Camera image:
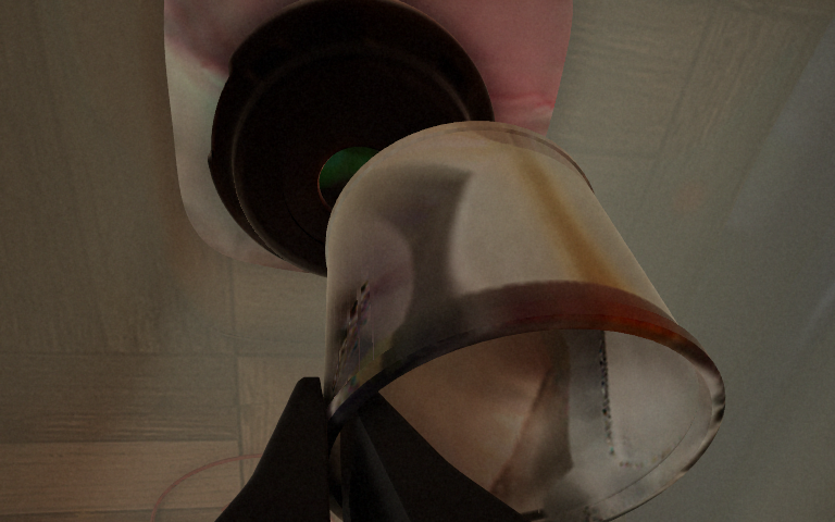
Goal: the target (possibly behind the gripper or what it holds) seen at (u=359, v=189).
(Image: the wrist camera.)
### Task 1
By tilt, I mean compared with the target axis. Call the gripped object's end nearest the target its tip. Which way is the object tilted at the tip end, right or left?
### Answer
Right

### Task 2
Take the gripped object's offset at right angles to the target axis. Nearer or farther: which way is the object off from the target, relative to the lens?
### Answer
Farther

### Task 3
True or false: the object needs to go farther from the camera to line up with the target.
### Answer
False

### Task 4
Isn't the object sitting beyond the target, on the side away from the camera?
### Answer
Yes

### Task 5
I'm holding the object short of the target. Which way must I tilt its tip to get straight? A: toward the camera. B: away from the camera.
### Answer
B

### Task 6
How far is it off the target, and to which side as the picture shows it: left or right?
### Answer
21 mm to the right

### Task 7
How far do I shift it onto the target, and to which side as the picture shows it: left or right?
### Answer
21 mm to the left
